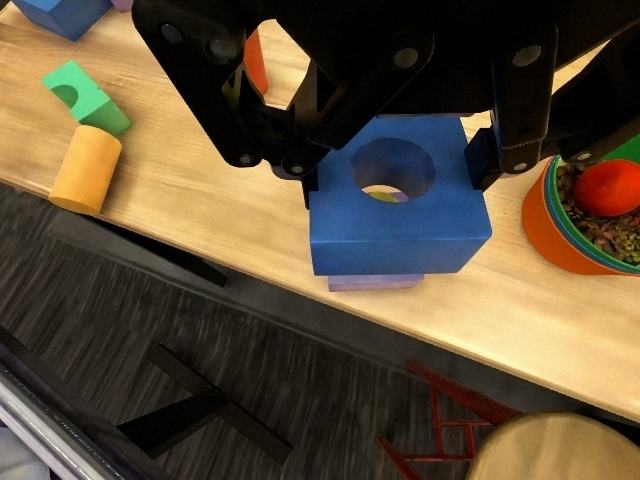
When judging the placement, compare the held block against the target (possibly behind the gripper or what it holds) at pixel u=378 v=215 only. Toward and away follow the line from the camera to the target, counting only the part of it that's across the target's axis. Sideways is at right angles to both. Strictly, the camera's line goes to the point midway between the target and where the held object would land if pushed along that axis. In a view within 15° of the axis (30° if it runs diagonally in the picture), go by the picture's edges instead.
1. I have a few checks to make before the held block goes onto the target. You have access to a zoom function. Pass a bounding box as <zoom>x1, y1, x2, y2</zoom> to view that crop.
<zoom>290, 100, 510, 320</zoom>
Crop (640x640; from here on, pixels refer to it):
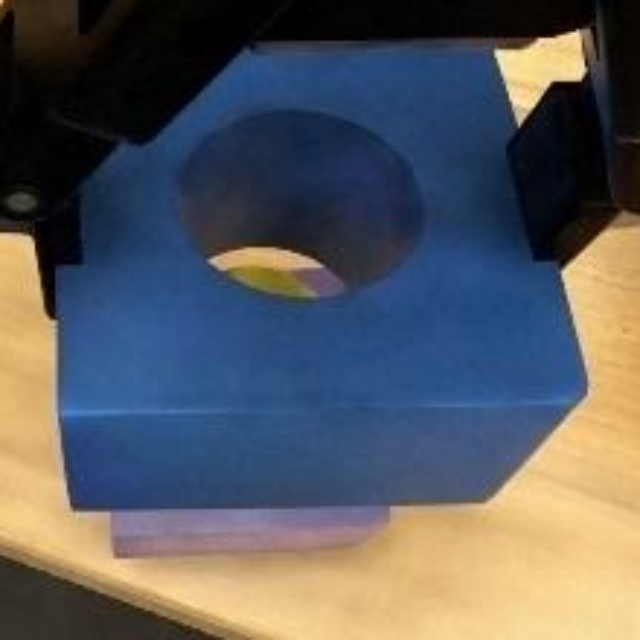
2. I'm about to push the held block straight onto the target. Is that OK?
No. Tilt the held block's rear end 4° to the right and 8° toward the viewer, pivoting on its bottom. Move the held block 15.5 mm away from the viewer. Then slide it straight on.
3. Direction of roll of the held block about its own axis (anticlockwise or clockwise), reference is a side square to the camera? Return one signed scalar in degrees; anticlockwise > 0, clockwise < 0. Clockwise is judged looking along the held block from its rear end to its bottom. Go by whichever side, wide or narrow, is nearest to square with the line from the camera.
+18
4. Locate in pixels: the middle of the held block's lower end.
(263, 326)
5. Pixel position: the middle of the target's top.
(257, 335)
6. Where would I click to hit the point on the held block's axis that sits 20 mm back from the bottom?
(279, 264)
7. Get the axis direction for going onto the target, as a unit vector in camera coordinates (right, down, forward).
[0.03, 0.31, 0.95]
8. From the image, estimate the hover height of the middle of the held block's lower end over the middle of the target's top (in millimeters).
39.1
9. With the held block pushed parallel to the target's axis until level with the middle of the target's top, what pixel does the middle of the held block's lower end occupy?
(237, 392)
